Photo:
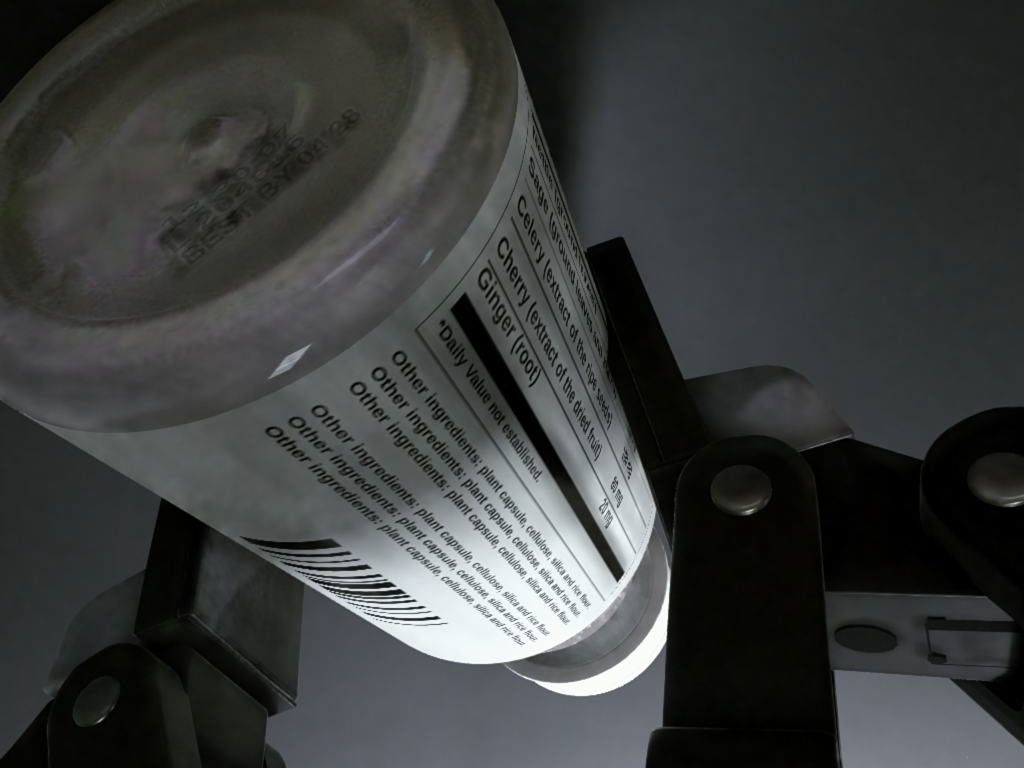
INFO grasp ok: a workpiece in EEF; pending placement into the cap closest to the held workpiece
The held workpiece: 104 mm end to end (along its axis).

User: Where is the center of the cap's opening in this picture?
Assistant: (567, 580)
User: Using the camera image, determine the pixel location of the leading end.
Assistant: (538, 551)
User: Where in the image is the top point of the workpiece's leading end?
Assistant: (533, 462)
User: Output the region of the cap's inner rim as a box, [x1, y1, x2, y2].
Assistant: [486, 501, 652, 667]
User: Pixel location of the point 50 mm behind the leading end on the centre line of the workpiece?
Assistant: (440, 427)
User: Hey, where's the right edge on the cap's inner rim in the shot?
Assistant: (652, 565)
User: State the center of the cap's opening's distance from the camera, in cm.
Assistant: 17.6 cm
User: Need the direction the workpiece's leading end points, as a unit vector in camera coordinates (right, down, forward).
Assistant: [0.28, 0.48, 0.83]
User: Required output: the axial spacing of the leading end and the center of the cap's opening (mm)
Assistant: 23 mm
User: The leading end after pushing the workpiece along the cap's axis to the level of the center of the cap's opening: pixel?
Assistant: (578, 600)
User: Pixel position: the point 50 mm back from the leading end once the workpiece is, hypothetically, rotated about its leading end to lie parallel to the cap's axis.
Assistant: (407, 395)
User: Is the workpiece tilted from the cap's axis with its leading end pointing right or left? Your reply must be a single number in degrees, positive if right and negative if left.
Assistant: -6
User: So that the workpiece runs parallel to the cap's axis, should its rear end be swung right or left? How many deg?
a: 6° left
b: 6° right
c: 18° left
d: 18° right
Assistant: a
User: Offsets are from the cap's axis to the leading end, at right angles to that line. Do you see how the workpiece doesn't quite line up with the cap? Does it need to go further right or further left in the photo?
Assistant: It needs to go further left.
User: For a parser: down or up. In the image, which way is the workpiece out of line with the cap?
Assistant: down
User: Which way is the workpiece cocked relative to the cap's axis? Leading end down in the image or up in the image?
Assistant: Up
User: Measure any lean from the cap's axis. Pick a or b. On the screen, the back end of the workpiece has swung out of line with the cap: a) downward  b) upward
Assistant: a
